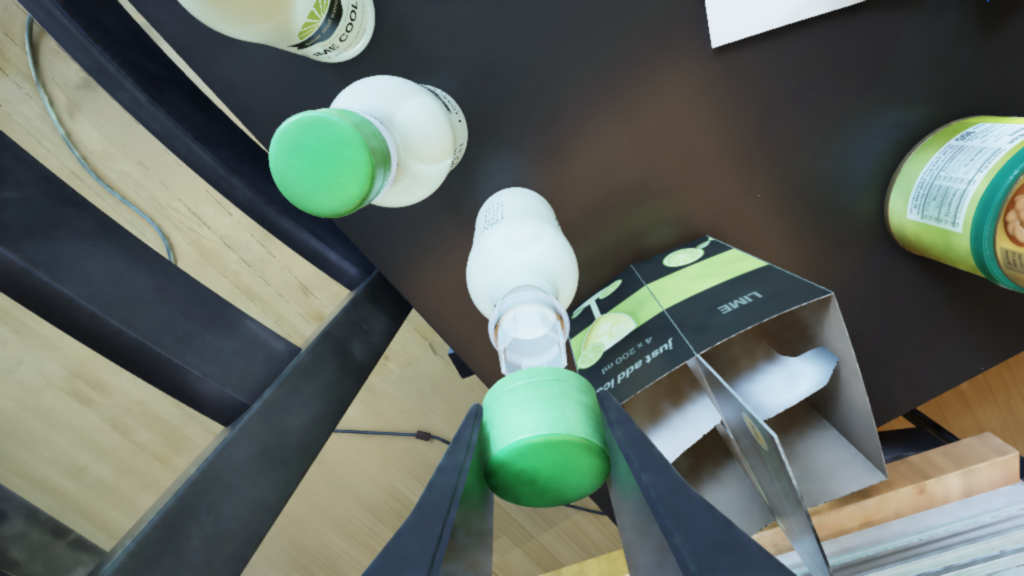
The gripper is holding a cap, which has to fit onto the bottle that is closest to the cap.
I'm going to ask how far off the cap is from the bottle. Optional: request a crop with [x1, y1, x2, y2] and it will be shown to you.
[390, 190, 710, 510]
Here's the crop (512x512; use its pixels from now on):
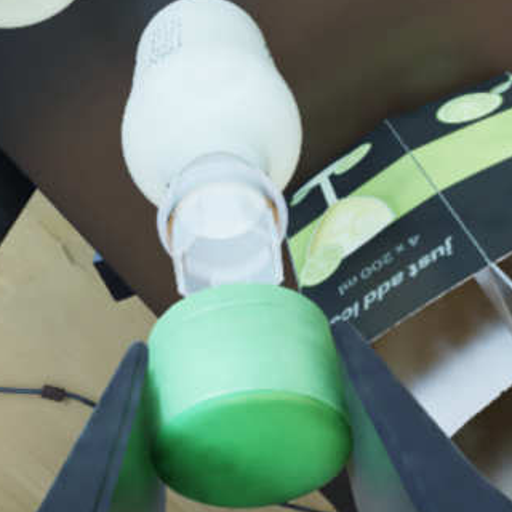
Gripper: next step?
Swing the cap's back end 14° closer to the camera, pivoting on its leading end. Move the cap 4.6 mm farther from the camera. Then push it straight on.
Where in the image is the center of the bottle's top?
(228, 266)
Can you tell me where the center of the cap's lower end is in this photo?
(239, 347)
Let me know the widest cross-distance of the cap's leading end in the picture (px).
185
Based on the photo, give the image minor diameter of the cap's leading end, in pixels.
122
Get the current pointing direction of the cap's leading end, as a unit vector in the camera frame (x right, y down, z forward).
[-0.05, -0.57, 0.82]
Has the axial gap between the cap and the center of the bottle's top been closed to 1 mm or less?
No
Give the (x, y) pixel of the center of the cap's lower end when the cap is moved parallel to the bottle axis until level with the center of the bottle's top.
(226, 244)
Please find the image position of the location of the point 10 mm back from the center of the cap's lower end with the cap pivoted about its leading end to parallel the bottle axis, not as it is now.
(245, 396)
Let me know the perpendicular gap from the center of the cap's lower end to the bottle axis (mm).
4.6
